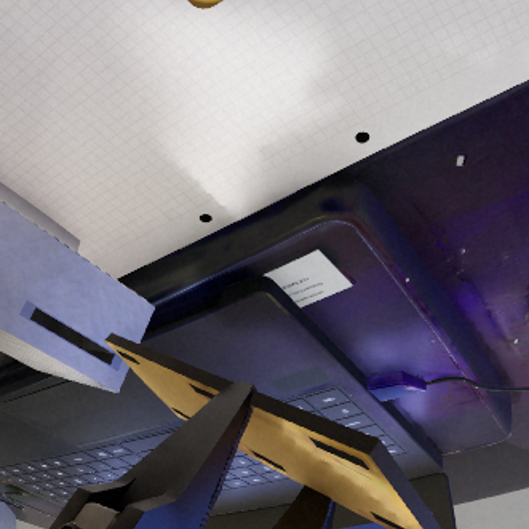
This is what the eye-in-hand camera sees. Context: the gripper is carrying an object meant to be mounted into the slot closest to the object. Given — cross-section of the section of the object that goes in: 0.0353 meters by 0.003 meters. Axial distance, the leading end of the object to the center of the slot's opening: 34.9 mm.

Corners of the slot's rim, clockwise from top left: [35, 307], [115, 354], [110, 365], [29, 319]

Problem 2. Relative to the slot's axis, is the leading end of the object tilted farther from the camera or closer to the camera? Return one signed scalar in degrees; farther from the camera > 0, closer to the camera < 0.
+12.0

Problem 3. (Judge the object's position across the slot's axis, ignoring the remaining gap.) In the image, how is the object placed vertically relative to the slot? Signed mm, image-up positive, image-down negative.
-7 mm

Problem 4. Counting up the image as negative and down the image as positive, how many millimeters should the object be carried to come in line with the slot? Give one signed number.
-7 mm

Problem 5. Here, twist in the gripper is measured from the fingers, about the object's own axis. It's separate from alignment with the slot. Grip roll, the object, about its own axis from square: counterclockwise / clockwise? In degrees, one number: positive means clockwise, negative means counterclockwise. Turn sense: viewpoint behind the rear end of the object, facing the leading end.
+0.6
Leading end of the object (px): [144, 375]
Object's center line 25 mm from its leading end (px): [186, 396]
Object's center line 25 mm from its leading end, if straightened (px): [203, 388]
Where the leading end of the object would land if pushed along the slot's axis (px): [80, 360]

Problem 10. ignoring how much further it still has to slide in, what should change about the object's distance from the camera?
make it closer
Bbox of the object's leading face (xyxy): [103, 332, 182, 415]
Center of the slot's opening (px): [74, 337]

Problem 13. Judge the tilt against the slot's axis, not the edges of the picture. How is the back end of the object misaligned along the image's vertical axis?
Tilted down

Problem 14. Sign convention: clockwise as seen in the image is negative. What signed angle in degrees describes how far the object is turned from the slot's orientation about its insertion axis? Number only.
-15.7

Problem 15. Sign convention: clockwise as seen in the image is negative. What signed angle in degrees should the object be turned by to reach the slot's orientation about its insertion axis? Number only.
15.7
